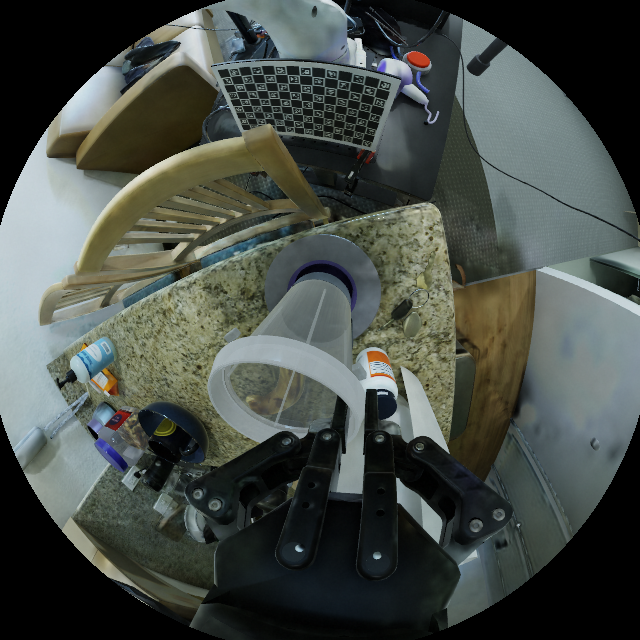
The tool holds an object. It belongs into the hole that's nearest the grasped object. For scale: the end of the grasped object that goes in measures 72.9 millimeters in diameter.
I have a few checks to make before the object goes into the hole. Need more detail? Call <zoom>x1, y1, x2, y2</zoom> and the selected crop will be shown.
<zoom>210, 230, 450, 470</zoom>
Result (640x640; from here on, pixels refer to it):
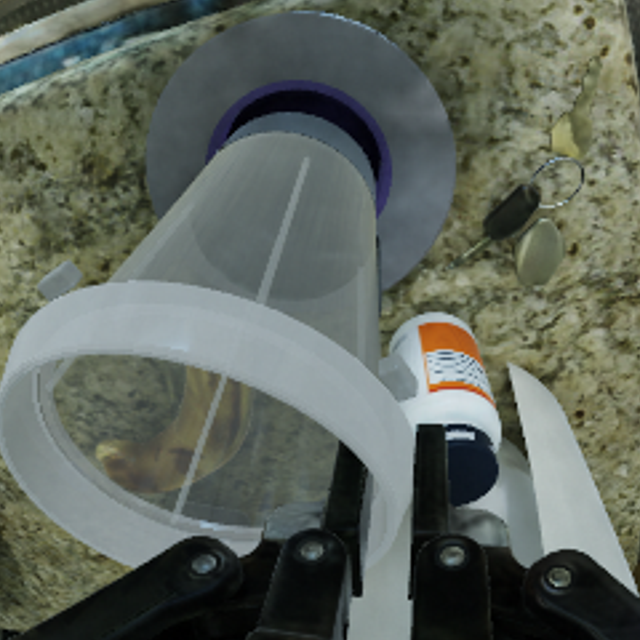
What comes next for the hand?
Swing the object's tail end 10° toward the camera, pivoting on its leading end. Shift the object 4.4 mm toward the camera. Then push it straight in.
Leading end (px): (293, 188)
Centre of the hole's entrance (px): (297, 173)
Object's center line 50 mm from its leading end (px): (272, 250)
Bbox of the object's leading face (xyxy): [215, 111, 375, 256]
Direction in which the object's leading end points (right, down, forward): [0.16, -0.52, 0.84]
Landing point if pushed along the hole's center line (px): (295, 182)
